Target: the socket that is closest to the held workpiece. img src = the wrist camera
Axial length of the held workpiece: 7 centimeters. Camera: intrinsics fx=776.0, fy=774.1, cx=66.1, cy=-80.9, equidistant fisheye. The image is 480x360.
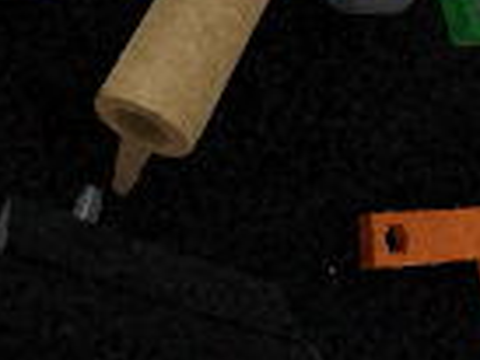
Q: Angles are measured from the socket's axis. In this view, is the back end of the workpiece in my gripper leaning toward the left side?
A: No
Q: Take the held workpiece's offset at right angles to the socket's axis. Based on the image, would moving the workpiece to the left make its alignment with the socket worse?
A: Yes
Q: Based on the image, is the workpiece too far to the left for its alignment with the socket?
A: Yes
